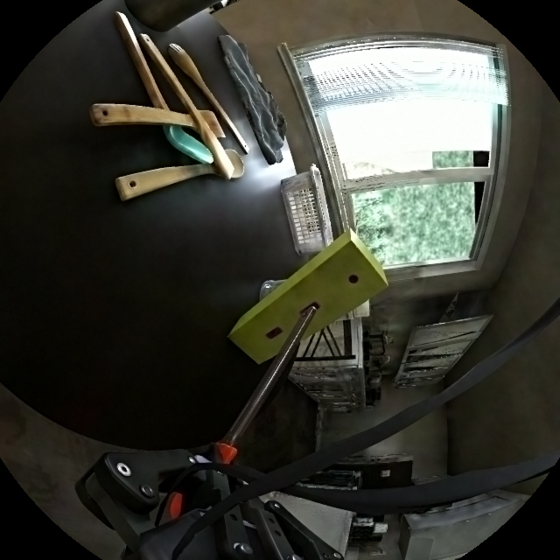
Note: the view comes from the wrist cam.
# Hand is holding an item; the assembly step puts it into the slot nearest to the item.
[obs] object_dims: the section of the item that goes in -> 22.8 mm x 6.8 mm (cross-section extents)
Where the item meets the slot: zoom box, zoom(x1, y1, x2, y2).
zoom(260, 270, 360, 370)
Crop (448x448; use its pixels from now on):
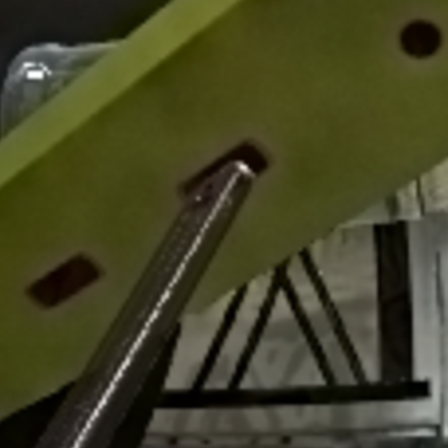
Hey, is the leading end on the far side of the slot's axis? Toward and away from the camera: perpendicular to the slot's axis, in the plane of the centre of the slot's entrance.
No
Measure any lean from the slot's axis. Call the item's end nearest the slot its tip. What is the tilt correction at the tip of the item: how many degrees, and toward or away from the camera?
6° away from the camera
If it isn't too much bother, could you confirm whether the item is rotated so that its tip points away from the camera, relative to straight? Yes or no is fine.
No
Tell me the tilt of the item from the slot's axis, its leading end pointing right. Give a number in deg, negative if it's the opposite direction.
9
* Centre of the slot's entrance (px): (224, 176)
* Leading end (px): (228, 175)
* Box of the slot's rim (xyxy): [177, 139, 272, 211]
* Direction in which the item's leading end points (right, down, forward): [0.43, -0.48, 0.76]
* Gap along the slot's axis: 9.3 mm
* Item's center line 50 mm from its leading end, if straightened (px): (192, 302)
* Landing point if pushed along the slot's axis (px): (234, 156)
